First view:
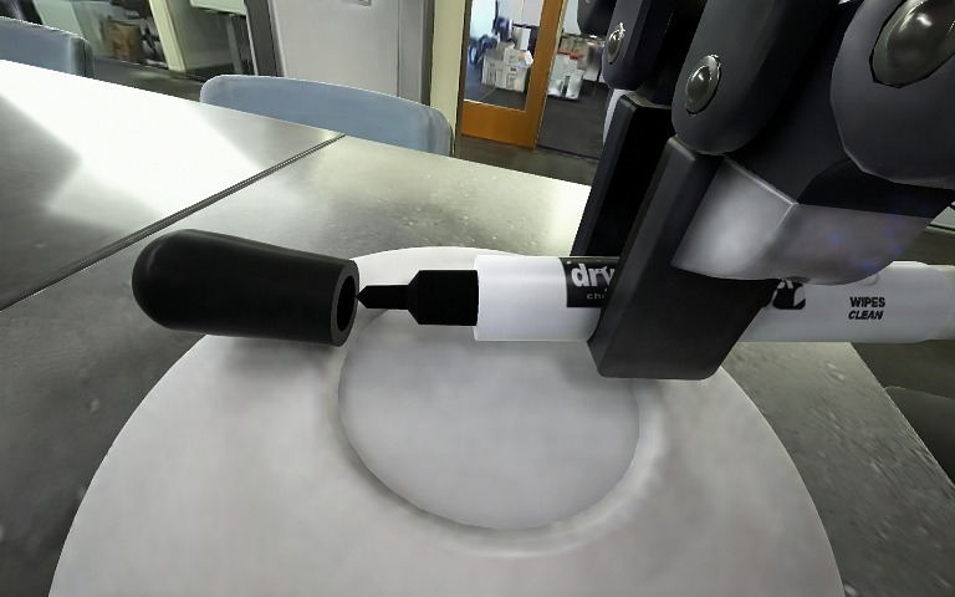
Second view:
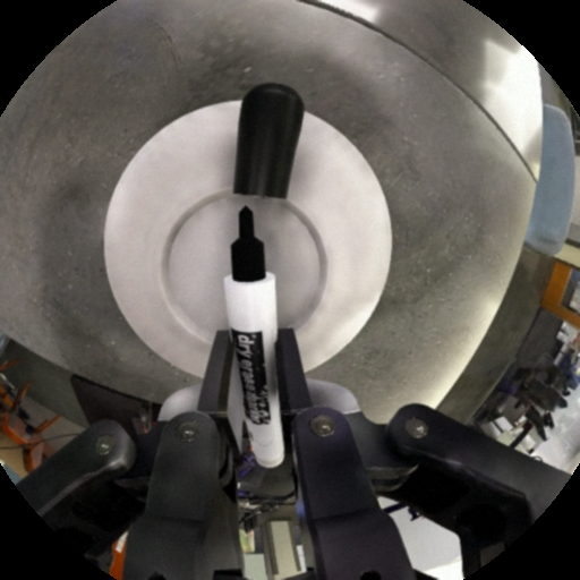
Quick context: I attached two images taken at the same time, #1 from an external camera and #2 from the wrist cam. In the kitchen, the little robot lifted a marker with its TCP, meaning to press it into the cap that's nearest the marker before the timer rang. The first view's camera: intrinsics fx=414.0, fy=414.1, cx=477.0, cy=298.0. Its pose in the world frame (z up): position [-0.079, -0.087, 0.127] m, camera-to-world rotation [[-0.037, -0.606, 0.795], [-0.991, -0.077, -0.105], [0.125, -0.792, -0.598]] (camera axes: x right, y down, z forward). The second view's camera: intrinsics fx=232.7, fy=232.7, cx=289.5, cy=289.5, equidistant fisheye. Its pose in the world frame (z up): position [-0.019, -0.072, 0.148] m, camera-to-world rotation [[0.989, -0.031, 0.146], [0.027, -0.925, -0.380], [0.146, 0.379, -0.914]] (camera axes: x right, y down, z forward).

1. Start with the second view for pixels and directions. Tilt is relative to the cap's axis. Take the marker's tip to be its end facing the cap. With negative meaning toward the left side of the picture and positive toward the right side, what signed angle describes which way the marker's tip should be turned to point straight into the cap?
+8°

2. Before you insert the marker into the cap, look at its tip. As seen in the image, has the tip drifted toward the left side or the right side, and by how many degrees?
The left side, 8 degrees

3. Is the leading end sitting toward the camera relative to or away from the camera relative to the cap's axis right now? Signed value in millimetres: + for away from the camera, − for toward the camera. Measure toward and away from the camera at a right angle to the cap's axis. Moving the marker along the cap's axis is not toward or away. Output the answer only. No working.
-4.9

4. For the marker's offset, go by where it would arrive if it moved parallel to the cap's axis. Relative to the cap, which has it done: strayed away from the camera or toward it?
toward

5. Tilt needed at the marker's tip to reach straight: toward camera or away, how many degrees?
Toward, 4°

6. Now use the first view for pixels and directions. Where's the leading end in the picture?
(355, 296)

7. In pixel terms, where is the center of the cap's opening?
(346, 303)

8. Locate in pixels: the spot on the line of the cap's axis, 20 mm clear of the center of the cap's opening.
(452, 319)

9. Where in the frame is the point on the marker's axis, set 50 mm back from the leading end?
(632, 299)

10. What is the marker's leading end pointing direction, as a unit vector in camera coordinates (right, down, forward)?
[-1.00, -0.01, -0.10]

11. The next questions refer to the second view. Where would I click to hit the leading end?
(245, 205)

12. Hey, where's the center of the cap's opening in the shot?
(259, 196)

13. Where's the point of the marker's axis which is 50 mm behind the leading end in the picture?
(256, 358)

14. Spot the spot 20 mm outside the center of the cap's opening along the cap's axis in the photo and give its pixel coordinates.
(252, 259)

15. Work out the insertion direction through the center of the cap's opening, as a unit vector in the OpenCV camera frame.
[0.14, -0.92, -0.37]

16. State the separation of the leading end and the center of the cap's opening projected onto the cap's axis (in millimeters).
3.0 mm

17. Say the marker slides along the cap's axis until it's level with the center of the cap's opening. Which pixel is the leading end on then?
(246, 194)

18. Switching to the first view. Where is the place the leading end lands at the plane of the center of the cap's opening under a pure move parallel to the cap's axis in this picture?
(337, 294)

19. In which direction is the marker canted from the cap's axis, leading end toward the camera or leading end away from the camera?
Toward

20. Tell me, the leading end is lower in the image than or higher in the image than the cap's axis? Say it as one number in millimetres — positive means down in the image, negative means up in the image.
-1.4

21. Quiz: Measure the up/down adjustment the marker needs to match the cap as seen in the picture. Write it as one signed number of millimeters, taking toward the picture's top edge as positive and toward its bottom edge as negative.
-1.4 mm
